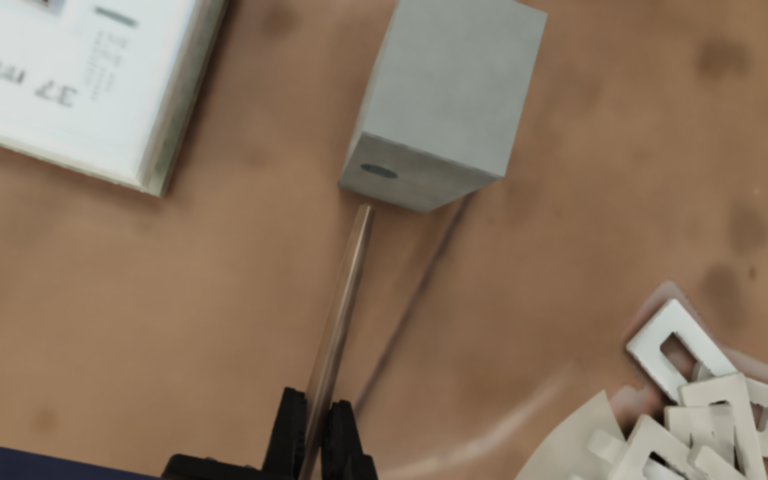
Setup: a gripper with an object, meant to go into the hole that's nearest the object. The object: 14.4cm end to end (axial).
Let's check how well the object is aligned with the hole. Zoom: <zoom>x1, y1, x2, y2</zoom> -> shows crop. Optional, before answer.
<zoom>330, 150, 480, 300</zoom>
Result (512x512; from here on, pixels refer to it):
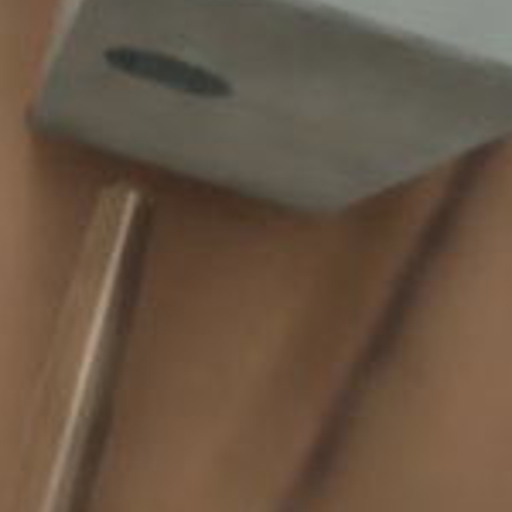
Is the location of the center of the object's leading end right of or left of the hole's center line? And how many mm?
Left, 0.3 mm
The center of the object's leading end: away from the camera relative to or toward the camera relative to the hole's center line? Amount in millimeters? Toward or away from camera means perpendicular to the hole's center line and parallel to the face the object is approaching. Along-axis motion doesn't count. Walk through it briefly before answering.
Leading end at (134, 184), hole at (170, 73)
Gap along the axis ≈ 10.5 mm
Pushed straight in, it lands at (164, 81)
Its miss has a component of 9.7 px away from the camera
Scale that way ≈ 2.21 px/mm
Offset = 9.7 / 2.21 = 4.4 mm
Answer: Away, 4.4 mm
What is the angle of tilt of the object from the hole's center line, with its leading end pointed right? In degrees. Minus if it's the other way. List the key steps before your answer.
Leading end at (134, 184)
20 mm back along its center line: (81, 385)
If it were straight, that would be at (76, 383)
The difference has a component of 5.0 px right
At about 10.5 px/mm, that's 5.0 / 10.5 = 0.5 mm
Its tail end leans asin(0.5 / 20) = 1° that way, so its leading end points left
Answer: -1
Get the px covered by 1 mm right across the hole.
10.6
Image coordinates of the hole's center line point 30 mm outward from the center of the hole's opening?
(81, 378)
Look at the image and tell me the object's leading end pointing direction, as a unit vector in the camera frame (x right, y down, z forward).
[0.25, -0.96, 0.09]
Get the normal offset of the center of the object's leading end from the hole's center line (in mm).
4.4 mm
